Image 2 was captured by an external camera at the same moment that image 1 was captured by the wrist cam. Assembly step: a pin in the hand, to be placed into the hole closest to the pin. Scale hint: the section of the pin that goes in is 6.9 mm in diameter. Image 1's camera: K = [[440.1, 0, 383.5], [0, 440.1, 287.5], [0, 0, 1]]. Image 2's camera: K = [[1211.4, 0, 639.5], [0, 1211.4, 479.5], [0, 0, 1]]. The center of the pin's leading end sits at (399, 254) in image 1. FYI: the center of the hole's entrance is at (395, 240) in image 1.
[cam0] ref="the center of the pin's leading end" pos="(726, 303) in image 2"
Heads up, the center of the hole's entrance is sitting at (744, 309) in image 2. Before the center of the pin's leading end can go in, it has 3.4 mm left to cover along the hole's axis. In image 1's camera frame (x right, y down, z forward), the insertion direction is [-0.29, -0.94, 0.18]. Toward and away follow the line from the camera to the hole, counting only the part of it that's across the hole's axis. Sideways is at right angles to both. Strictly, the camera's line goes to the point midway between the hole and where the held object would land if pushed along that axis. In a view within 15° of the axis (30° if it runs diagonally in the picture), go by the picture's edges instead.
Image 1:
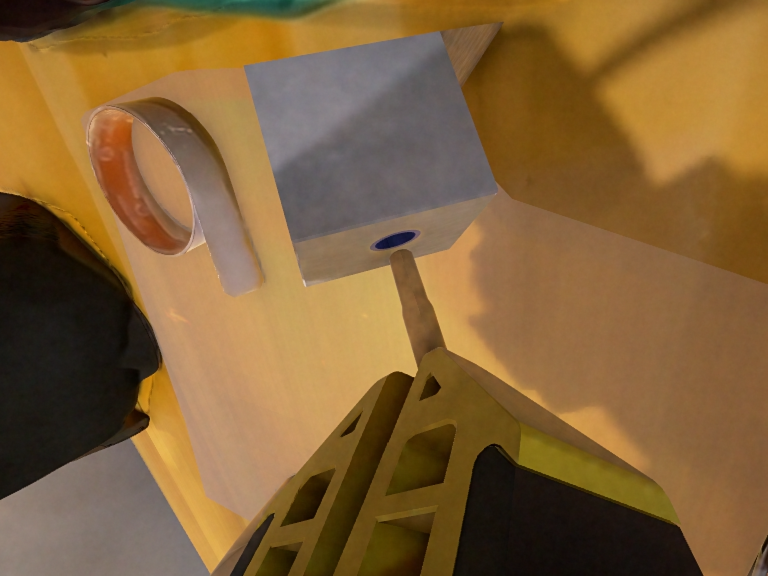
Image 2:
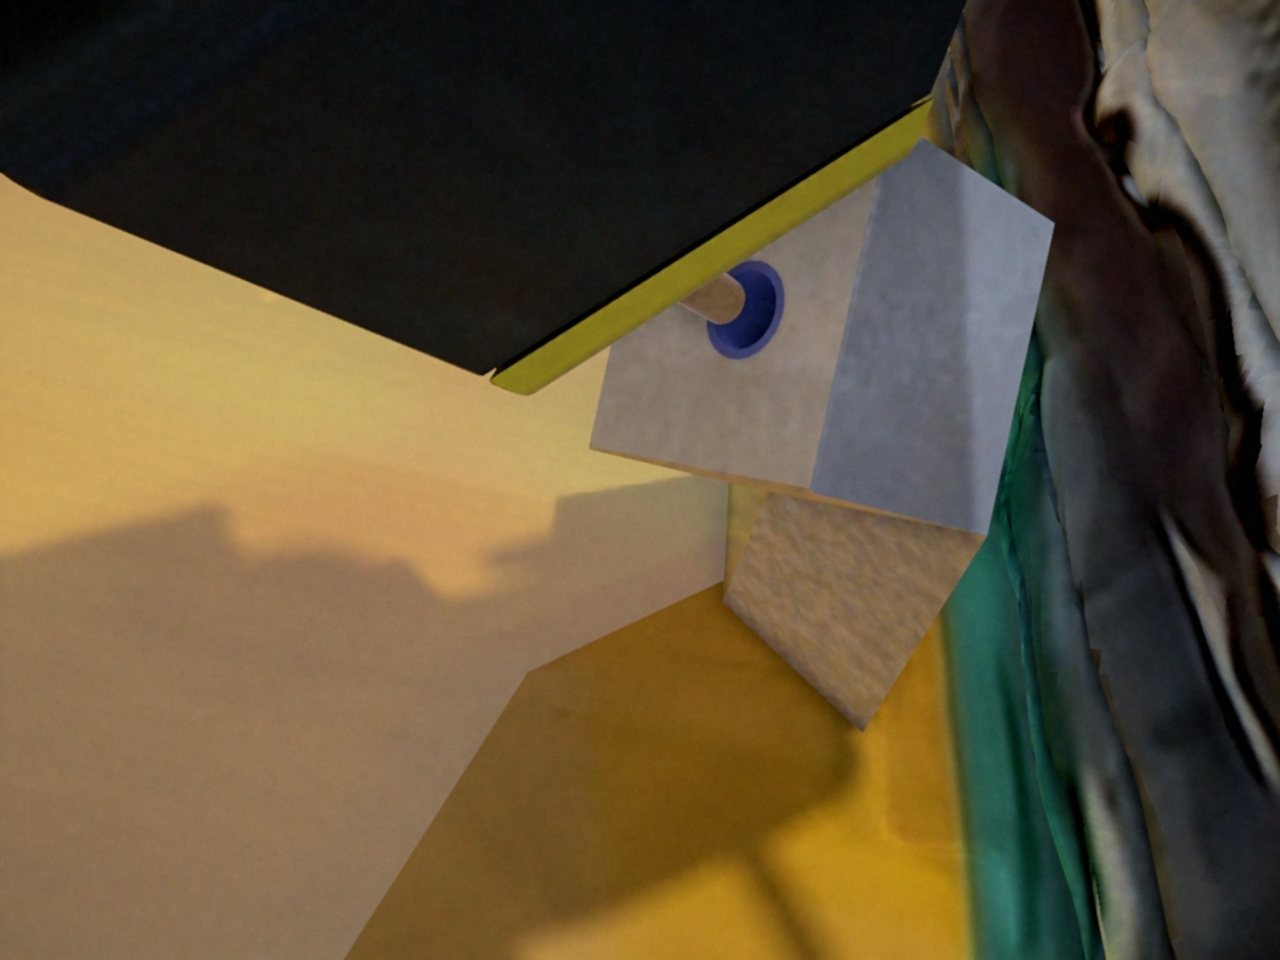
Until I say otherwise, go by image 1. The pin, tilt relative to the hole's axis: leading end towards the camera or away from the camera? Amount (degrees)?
Away, 13 degrees
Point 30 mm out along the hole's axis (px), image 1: (435, 367)
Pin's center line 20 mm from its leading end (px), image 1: (425, 335)
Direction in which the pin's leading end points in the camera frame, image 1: [-0.25, -0.88, 0.39]
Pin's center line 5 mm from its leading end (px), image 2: (706, 290)
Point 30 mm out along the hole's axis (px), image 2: (557, 236)
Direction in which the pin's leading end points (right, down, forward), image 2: [0.52, 0.17, 0.84]
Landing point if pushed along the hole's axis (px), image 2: (744, 310)
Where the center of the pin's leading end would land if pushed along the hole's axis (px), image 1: (395, 240)
